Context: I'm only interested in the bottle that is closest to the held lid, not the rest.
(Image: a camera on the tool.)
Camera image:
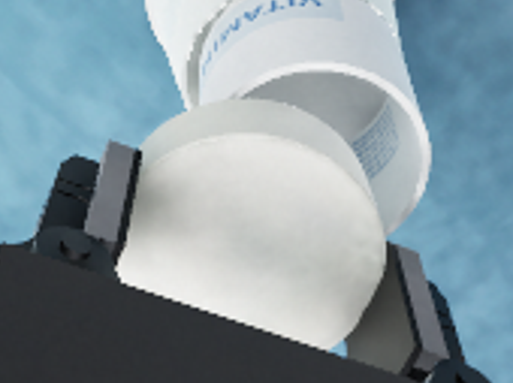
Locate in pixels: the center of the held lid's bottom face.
x=244, y=213
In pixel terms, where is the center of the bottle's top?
x=314, y=167
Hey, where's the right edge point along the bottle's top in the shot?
x=431, y=156
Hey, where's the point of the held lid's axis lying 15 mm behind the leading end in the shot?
x=245, y=252
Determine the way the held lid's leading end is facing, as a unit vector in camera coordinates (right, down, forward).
[-0.05, -0.42, 0.90]
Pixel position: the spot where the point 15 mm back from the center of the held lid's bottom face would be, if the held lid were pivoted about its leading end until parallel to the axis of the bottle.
x=246, y=256
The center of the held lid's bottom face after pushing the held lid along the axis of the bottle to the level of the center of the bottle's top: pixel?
x=244, y=205
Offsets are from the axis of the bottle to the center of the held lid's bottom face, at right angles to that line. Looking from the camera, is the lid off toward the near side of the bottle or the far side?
Far side
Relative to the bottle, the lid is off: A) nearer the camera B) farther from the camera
B
